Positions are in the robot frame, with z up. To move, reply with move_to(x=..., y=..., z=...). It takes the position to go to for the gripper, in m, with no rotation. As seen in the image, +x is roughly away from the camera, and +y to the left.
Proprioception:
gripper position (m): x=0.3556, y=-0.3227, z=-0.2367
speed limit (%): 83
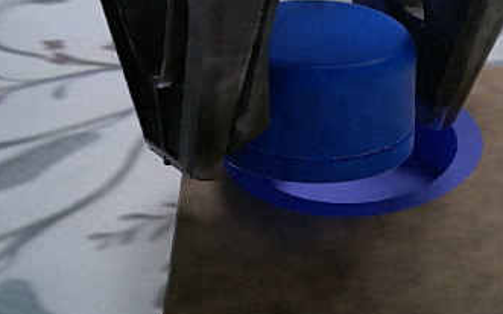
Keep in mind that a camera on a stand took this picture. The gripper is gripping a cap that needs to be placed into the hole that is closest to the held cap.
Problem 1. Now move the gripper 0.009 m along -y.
move_to(x=0.3556, y=-0.3317, z=-0.2367)
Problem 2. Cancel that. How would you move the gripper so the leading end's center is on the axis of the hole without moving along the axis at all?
move_to(x=0.3625, y=-0.3282, z=-0.2367)
